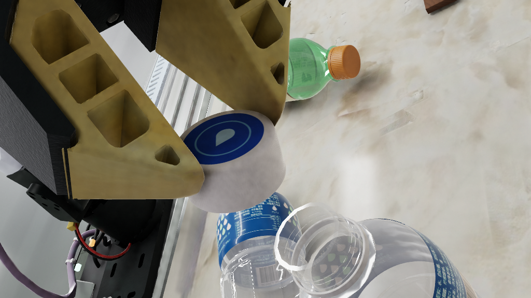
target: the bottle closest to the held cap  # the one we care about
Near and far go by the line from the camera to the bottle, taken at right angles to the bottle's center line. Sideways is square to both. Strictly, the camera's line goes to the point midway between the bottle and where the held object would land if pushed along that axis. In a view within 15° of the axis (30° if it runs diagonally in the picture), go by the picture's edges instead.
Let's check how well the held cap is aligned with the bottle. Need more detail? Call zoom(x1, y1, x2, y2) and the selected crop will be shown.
zoom(130, 18, 410, 298)
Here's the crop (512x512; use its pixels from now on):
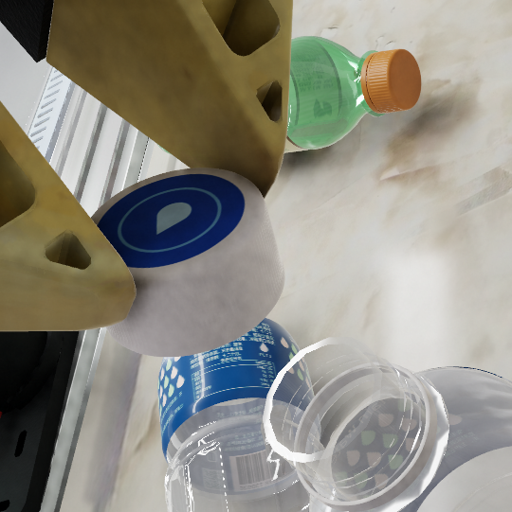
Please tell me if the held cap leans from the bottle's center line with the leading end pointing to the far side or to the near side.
Far side
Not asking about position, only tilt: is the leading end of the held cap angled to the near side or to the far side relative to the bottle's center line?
Far side
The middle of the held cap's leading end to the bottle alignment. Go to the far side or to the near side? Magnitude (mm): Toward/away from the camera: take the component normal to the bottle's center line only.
Near side, 1.7 mm
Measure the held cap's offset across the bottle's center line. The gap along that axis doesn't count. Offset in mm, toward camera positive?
-1.7 mm
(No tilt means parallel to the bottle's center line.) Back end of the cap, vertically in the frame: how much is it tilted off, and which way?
24°, up
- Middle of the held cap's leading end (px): (193, 291)
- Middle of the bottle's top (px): (320, 397)
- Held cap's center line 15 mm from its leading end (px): (169, 219)
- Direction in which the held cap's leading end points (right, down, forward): [0.22, 0.79, 0.58]
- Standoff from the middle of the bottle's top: 36.6 mm
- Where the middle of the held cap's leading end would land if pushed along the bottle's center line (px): (313, 395)
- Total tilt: 24°
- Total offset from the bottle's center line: 1.8 mm
